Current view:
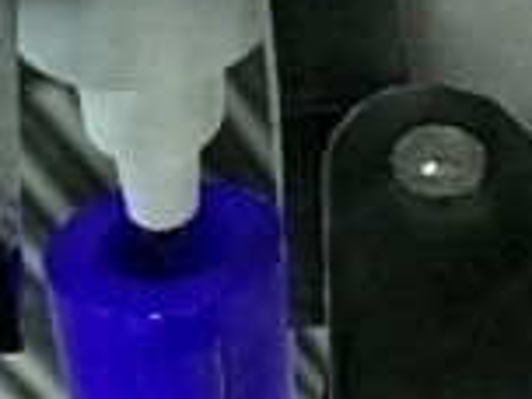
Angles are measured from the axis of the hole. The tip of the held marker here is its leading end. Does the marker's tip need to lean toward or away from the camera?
It needs to lean toward the camera.
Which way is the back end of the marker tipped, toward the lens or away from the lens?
Toward the lens
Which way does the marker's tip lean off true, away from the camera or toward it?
Away
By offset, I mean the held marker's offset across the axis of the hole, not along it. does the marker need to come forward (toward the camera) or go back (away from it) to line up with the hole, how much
back, 3.7 mm
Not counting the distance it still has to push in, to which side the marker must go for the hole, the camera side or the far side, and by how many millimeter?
To the far side, 3.7 mm.
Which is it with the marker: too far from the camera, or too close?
Too close to the camera, 3.7 mm.
